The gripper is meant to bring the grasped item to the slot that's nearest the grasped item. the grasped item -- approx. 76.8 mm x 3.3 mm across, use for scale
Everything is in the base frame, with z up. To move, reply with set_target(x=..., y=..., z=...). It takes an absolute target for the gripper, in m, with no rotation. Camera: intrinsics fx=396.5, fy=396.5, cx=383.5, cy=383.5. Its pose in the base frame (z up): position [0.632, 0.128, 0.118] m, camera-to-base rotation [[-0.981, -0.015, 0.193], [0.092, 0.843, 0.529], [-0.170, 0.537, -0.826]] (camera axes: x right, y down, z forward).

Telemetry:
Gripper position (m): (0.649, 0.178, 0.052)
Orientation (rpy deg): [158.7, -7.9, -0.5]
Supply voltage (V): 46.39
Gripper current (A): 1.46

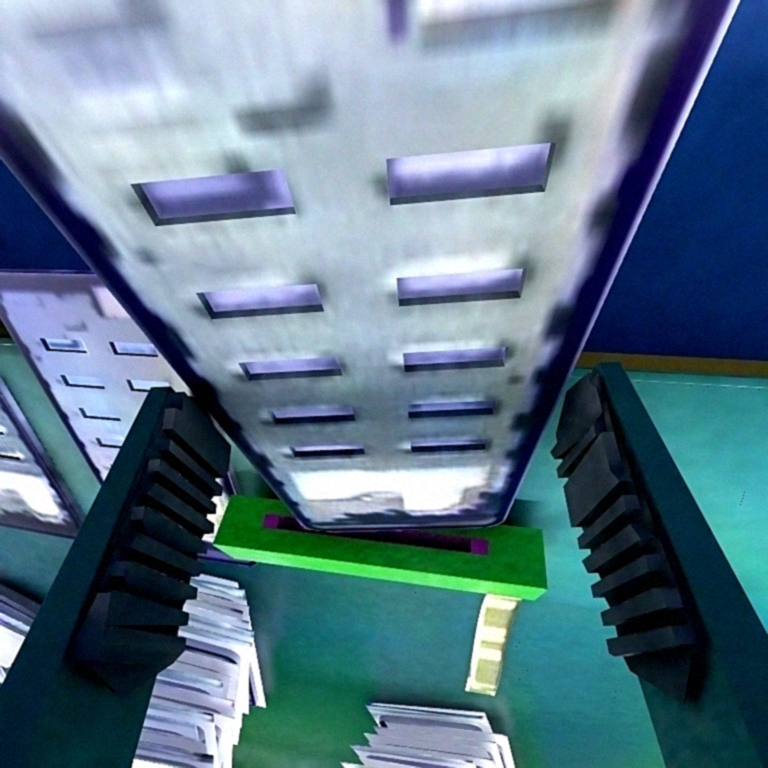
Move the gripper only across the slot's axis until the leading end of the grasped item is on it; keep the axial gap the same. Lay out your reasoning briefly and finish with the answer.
Now at (0.649, 0.178, 0.052)
Move by (0.012, 0.001, 0.004)
x: 0.649 + 0.012 = 0.661
y: 0.178 + 0.001 = 0.179
z: 0.052 + 0.004 = 0.056
Answer: set_target(x=0.661, y=0.179, z=0.056)
